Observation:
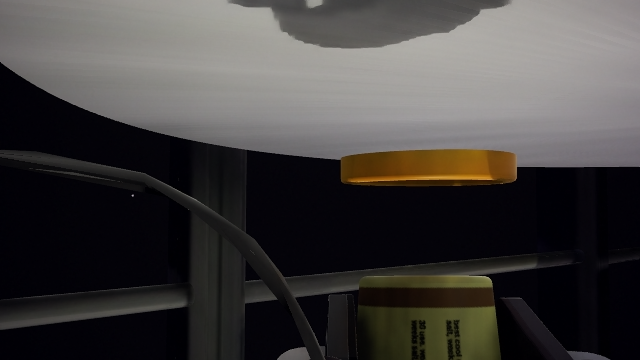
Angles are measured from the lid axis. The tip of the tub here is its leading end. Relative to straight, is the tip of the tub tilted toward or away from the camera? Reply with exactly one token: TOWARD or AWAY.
AWAY
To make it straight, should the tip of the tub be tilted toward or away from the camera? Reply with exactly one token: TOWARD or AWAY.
TOWARD
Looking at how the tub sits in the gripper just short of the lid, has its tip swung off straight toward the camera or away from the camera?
Its tip has swung 7.3° away from the camera.
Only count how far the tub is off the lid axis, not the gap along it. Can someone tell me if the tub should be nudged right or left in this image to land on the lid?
It should be nudged right.
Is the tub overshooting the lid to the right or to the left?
left
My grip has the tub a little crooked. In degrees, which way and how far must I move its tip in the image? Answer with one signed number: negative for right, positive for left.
-1.8°
